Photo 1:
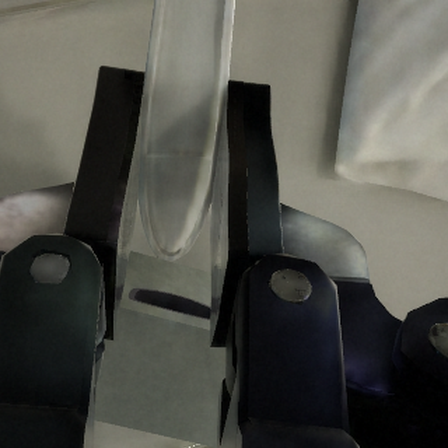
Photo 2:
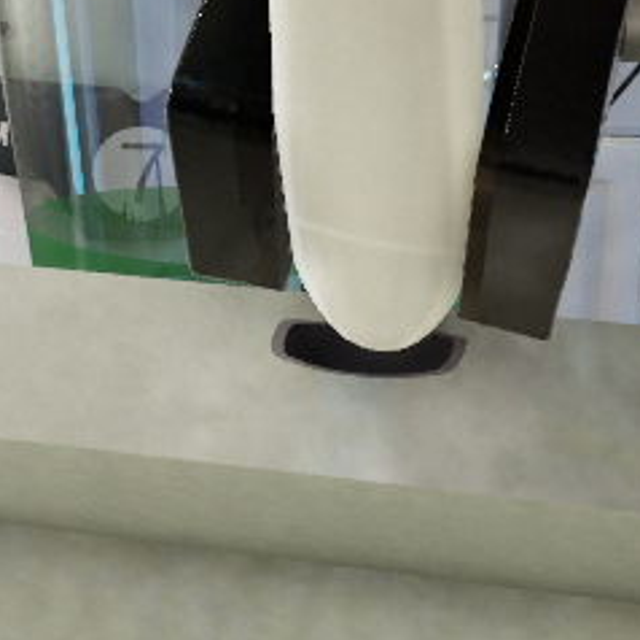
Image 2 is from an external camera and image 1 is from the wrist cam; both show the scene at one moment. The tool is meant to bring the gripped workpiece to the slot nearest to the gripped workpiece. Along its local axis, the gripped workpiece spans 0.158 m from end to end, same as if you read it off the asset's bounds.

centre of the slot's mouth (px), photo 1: (173, 302)
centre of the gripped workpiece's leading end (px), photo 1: (169, 257)
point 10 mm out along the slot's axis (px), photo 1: (192, 263)
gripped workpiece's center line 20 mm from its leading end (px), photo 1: (178, 166)
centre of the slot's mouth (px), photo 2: (366, 350)
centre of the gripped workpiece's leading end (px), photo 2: (379, 341)
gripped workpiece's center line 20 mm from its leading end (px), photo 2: (377, 234)
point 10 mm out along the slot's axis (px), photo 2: (333, 303)
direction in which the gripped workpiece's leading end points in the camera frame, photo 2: [-0.11, 0.34, 0.94]
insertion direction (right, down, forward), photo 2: [0.14, 0.35, 0.93]
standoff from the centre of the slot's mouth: 8.1 mm
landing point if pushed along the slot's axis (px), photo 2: (403, 378)
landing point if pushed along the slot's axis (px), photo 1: (154, 289)
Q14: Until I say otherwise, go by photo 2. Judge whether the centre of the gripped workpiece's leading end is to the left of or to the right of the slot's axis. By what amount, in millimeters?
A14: 3.3 mm right
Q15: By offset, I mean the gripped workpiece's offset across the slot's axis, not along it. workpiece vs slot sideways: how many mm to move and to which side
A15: 3.3 mm, left
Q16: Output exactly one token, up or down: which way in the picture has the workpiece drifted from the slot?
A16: down
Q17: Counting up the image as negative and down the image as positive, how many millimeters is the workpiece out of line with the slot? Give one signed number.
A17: +2.7 mm
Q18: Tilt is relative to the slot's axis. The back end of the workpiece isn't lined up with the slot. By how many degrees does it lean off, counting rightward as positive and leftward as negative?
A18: +14°
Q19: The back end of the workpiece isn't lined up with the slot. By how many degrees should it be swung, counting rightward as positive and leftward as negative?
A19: -14°
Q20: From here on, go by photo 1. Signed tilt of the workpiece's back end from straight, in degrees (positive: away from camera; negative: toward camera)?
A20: -5°
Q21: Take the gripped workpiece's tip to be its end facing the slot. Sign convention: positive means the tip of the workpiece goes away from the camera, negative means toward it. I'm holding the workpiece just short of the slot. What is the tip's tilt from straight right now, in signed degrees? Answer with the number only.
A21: 5
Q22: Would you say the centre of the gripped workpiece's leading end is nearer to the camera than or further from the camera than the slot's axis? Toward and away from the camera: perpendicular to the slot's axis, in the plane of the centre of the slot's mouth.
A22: further
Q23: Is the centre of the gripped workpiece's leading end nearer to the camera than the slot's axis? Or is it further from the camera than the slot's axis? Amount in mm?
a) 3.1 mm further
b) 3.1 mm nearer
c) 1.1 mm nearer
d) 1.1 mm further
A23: d
